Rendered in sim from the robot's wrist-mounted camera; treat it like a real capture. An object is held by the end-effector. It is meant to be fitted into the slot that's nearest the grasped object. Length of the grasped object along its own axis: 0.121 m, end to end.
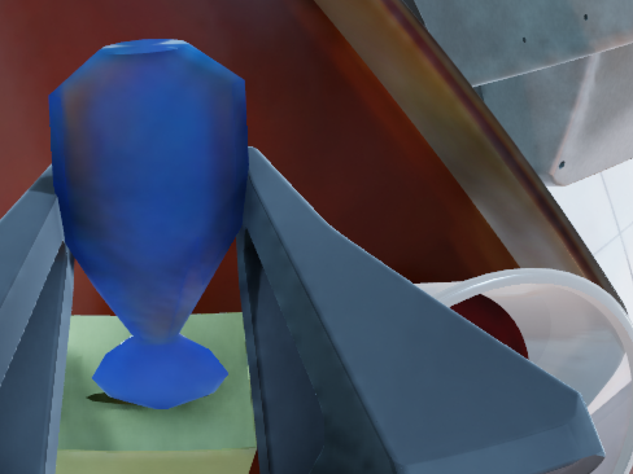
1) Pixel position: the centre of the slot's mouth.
(149, 396)
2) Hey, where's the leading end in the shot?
(161, 404)
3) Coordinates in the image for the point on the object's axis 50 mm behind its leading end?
(158, 322)
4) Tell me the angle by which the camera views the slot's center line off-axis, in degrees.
23°
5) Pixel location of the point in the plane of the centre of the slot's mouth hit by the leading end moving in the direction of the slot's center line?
(161, 405)
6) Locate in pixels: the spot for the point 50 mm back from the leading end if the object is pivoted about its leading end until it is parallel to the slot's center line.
(156, 317)
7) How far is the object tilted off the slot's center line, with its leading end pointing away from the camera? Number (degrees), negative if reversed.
2
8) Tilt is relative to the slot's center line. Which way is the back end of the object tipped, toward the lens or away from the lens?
Toward the lens
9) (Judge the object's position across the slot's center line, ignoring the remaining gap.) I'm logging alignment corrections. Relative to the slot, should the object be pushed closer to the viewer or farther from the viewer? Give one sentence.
It should be pushed farther from the viewer.
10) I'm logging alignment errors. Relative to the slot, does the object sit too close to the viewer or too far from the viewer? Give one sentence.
It sits too close to the viewer.
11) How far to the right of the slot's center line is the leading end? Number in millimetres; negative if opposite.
3.0
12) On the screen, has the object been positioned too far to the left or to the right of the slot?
It has been positioned too far to the right.
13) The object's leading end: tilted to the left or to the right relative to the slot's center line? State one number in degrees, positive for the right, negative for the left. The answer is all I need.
0
